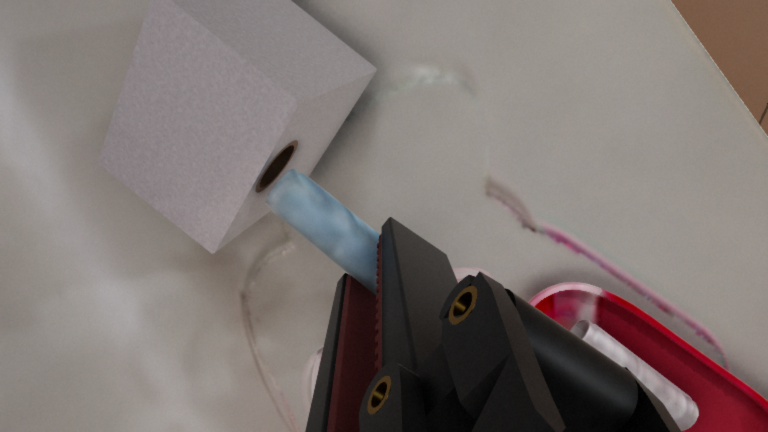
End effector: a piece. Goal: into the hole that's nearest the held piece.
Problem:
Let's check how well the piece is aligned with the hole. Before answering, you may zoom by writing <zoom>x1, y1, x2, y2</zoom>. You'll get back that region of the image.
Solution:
<zoom>190, 100, 400, 310</zoom>
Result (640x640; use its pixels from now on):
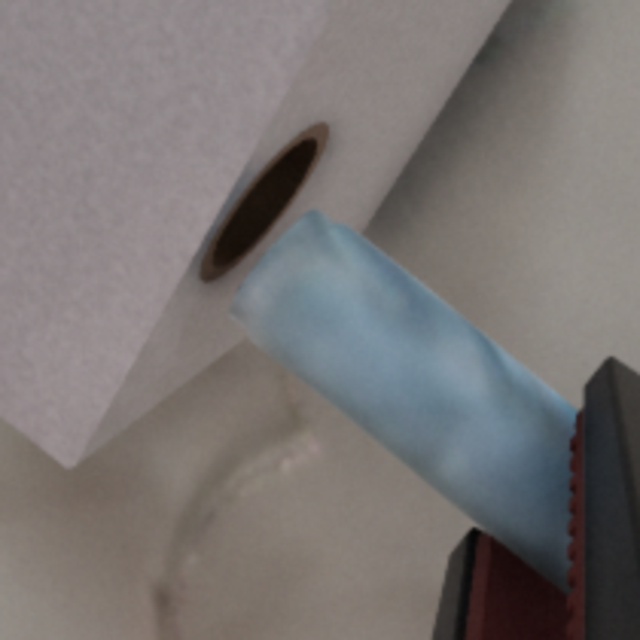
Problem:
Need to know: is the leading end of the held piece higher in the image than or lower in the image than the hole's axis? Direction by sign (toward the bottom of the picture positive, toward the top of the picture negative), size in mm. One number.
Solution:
4.2
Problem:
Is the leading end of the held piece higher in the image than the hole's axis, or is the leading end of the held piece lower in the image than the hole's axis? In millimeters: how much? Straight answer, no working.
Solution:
4.2 mm lower
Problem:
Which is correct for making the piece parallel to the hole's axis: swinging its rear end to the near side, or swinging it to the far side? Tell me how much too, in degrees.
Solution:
0°
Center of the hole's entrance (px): [265, 203]
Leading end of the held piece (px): [269, 258]
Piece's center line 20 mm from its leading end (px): [421, 381]
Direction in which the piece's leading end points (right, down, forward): [-0.78, -0.63, -0.01]
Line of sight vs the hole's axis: 77°
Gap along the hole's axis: 4.1 mm
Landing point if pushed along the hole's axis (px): [237, 233]
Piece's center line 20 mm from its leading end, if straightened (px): [422, 380]
